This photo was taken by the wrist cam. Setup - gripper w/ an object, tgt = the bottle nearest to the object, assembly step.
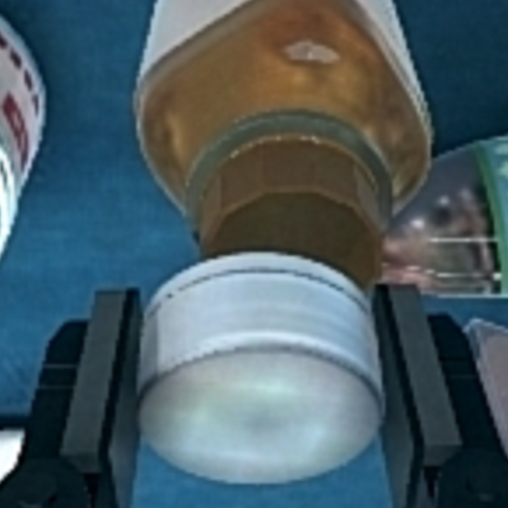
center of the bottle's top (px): (293, 260)
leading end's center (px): (258, 332)
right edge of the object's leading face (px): (374, 329)
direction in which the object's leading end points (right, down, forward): [-0.02, -0.71, 0.71]
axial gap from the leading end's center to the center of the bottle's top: 15 mm

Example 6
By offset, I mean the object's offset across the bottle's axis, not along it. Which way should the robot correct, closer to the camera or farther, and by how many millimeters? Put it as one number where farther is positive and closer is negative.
-4 mm

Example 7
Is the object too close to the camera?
No.

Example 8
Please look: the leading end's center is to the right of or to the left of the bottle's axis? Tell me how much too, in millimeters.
7 mm left

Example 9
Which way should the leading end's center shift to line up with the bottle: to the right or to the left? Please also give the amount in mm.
7 mm right

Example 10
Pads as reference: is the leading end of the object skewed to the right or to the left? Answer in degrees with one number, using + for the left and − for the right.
0

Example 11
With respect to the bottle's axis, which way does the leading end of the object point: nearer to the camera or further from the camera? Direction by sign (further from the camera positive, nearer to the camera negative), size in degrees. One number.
-7

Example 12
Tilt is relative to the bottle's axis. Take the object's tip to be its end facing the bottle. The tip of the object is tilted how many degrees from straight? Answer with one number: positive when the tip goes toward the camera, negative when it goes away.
+7°
